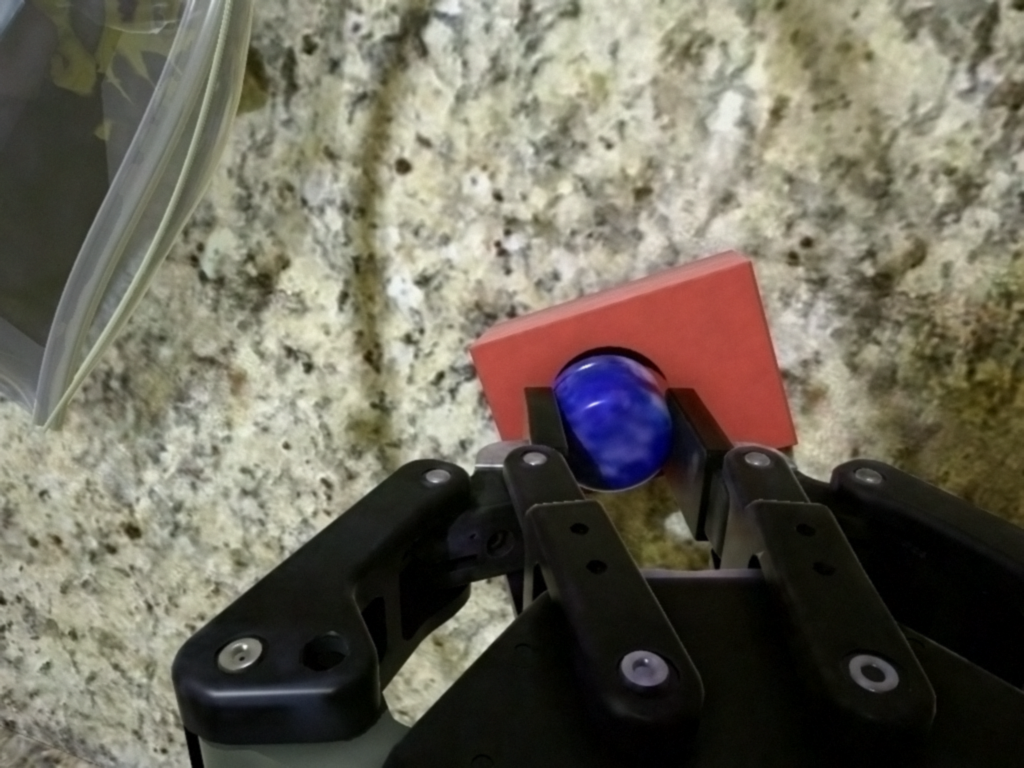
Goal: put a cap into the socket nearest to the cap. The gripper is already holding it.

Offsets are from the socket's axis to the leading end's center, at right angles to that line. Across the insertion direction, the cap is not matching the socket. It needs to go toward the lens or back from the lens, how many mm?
Back from the lens, 3.0 mm.
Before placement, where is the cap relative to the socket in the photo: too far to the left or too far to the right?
It's too far to the left.
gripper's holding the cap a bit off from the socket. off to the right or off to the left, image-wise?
to the left
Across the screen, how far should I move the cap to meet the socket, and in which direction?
1.9 mm to the right
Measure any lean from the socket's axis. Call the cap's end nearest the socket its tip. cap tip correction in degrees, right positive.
11.8
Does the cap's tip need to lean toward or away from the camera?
It needs to lean away from the camera.
